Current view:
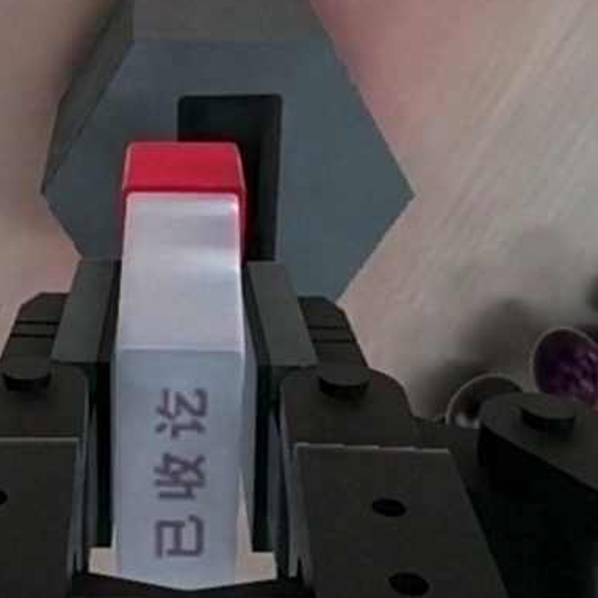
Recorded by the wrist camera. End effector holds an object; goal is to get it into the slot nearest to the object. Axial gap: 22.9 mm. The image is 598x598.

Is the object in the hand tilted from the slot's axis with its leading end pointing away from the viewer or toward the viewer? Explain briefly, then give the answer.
If it were straight, the object would be seen about 27° from end-on
It's seen about 23° from end-on
Its back end leans 27 - 23 = 4° toward the viewer, so its leading end points away from the viewer
=> Away
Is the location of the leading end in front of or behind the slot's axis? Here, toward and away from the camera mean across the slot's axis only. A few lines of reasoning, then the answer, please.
Leading end at (180, 252), slot at (227, 195)
Gap along the axis ≈ 22.9 mm
Pushed straight in, it lands at (175, 194)
Its miss has a component of 7.1 px toward the viewer
Scale that way ≈ 5.03 px/mm
Offset = 7.1 / 5.03 = 1.4 mm
=> In front
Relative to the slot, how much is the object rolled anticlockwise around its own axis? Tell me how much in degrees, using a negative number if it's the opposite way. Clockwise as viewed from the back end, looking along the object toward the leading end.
-1
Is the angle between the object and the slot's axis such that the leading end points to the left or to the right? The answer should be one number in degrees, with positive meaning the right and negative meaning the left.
1
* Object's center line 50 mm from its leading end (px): (180, 417)
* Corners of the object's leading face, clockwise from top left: (127, 139), (238, 142), (229, 359), (125, 355)
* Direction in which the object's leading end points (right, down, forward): [0.05, -0.28, 0.96]
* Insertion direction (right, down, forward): [0.01, -0.34, 0.94]
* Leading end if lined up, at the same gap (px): (237, 253)
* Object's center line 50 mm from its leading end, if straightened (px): (194, 441)
